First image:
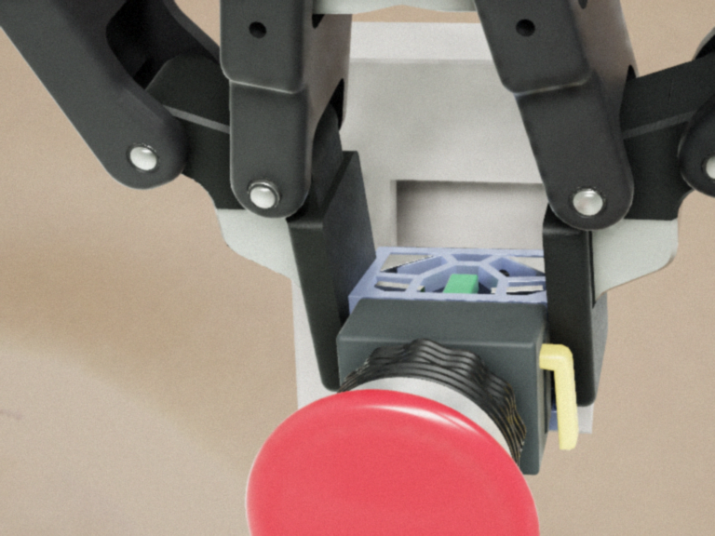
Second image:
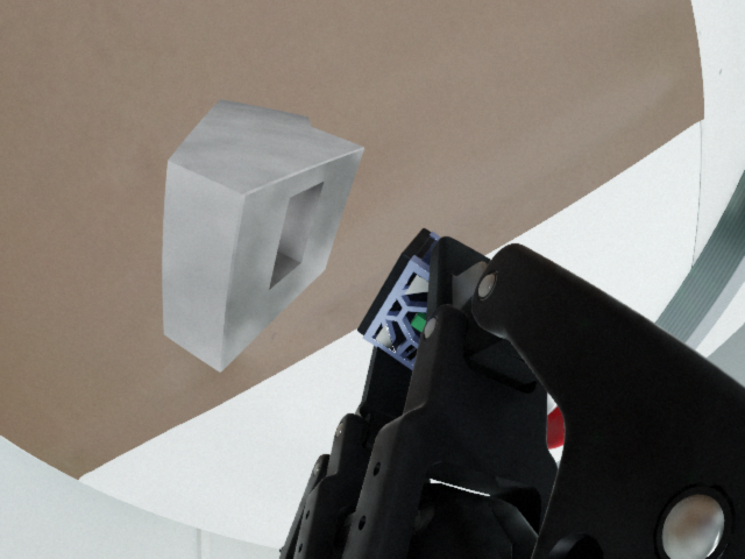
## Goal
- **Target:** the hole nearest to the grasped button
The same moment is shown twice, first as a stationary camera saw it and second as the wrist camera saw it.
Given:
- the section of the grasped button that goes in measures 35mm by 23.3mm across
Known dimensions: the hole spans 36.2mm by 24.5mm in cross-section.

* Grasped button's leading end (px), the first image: [479, 301]
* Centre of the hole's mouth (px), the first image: [476, 235]
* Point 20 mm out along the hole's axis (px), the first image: [471, 277]
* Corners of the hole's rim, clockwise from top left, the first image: [390, 179], [566, 183], [561, 291], [391, 285]
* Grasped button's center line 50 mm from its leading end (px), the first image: [425, 435]
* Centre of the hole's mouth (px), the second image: [296, 234]
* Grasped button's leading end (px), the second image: [389, 279]
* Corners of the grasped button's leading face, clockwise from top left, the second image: [423, 226], [380, 299], [355, 331], [401, 252]
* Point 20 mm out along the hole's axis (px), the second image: [345, 258]
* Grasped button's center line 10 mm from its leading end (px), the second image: [415, 296]
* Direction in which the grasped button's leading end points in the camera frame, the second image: [-0.83, -0.55, 0.11]
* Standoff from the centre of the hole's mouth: 36.8 mm
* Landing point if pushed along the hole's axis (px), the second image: [292, 232]
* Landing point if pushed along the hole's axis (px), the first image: [487, 221]
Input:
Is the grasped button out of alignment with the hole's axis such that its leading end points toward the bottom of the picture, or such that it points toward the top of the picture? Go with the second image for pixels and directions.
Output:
Up
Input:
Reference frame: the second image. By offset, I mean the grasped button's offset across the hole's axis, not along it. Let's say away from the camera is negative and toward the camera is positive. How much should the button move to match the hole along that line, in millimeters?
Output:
-4.0 mm
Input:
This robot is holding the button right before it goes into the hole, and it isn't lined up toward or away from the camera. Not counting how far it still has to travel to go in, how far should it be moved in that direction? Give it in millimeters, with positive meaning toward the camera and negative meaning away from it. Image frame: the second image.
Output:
-4.0 mm
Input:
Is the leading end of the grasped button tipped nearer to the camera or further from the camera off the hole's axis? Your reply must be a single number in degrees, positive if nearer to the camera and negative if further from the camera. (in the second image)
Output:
+1
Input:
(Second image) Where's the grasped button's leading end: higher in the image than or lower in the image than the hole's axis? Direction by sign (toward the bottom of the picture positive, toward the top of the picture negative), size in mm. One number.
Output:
-0.1
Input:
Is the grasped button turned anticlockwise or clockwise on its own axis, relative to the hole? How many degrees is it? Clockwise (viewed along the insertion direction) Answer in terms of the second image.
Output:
Anticlockwise, 4°
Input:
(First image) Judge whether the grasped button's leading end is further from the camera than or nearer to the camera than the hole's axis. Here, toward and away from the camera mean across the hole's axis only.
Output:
Nearer
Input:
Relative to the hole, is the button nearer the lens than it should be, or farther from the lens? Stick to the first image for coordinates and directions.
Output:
Nearer
